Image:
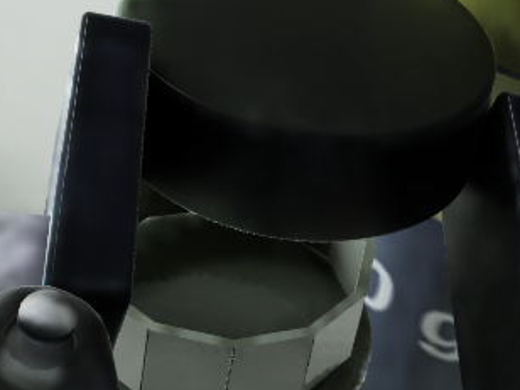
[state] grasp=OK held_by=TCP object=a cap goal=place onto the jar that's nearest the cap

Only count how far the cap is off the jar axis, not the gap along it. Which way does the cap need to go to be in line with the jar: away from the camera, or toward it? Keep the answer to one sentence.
It needs to go toward the camera.
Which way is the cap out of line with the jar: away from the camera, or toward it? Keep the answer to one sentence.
It is out of line away from the camera.
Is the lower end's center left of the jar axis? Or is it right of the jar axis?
Right
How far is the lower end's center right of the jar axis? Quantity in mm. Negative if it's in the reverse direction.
5.5
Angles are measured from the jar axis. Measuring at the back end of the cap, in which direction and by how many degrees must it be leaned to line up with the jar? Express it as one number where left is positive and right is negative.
-2°
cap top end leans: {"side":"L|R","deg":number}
{"side":"L","deg":2}
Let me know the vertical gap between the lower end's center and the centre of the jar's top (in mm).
17.6 mm
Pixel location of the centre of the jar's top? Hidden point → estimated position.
(229, 236)
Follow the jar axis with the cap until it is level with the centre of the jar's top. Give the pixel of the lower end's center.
(273, 234)
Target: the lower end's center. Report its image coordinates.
(294, 126)
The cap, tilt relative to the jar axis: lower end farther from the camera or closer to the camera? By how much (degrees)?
Closer, 1°
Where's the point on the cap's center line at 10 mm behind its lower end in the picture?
(305, 58)
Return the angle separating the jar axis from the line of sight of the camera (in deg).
48°
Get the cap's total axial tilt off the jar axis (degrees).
2°
